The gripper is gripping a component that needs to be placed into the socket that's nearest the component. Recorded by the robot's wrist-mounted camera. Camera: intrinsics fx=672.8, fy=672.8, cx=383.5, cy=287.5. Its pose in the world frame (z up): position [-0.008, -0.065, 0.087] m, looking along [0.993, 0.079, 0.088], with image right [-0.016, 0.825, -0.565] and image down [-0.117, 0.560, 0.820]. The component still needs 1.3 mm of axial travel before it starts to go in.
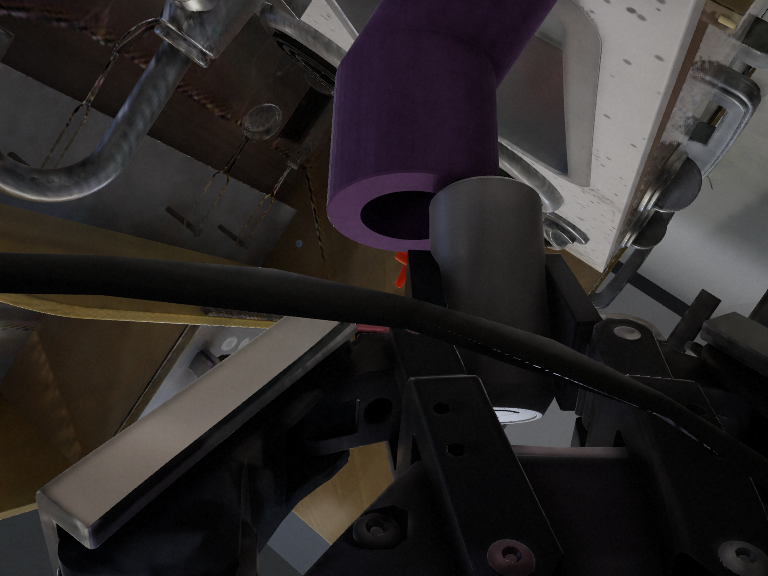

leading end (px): (484,199)
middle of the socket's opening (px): (413,217)
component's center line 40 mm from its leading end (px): (490,353)
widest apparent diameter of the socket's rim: 106 px
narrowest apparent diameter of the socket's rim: 49 px
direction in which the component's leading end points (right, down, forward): [0.02, -0.94, 0.35]
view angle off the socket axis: 63 degrees
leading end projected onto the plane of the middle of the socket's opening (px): (484,194)
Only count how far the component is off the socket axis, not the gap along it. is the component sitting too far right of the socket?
yes
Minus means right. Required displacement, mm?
19 mm
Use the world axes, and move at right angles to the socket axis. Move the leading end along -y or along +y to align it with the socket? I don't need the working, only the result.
-y
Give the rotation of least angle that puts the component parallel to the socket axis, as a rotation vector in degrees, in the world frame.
[0, -1, 1]
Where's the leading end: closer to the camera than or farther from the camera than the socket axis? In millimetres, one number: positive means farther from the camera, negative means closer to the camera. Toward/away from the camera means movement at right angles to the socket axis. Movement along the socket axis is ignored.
-11
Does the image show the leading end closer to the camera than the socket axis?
yes
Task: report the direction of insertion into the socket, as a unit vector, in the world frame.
[0.47, -0.47, -0.75]
